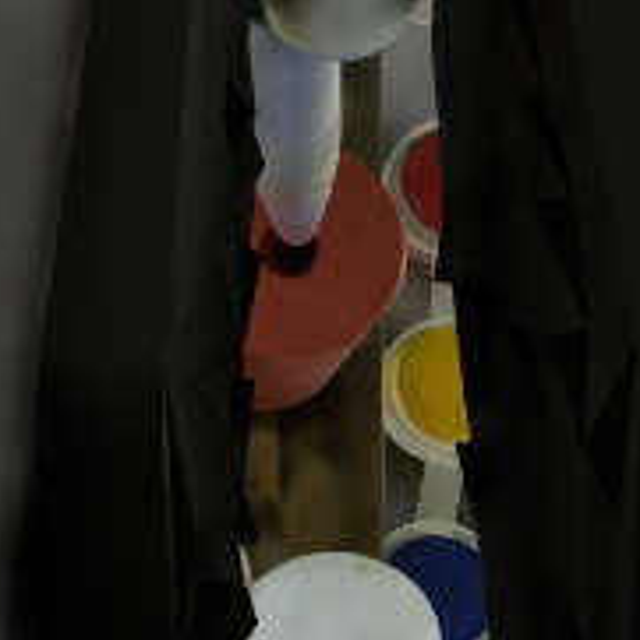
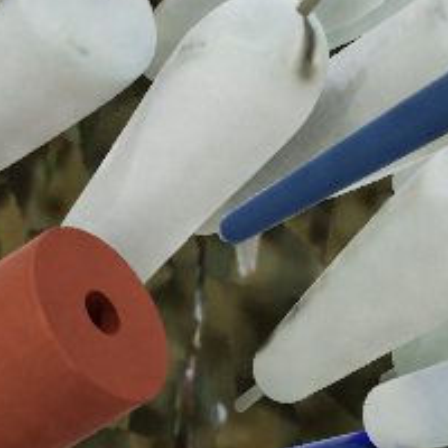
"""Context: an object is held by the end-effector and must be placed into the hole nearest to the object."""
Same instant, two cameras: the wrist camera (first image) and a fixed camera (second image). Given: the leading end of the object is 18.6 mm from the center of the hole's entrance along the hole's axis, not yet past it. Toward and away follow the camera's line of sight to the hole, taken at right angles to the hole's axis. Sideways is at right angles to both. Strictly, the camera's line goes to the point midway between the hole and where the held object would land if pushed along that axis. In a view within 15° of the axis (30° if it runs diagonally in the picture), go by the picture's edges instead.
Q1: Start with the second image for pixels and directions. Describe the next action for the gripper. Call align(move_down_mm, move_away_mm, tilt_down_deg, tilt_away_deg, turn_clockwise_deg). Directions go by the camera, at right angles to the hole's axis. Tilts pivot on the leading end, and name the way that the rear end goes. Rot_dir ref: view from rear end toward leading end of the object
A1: align(0.2, 2.5, -1, 5, 0)
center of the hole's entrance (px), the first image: (288, 248)
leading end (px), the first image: (296, 227)
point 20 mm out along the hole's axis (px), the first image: (272, 247)
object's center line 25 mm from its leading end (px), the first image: (296, 196)
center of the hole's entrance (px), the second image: (102, 312)
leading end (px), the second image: (223, 235)
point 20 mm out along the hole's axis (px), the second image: (244, 224)
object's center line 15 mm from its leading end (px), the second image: (331, 169)
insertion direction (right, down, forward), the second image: [-0.73, 0.42, 0.53]
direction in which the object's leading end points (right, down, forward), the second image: [-0.70, 0.38, 0.61]
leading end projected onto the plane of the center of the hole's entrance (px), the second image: (90, 317)
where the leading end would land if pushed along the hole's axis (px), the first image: (309, 230)

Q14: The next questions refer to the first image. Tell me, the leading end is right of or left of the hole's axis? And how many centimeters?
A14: right, 0.19 cm

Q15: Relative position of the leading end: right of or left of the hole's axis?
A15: right
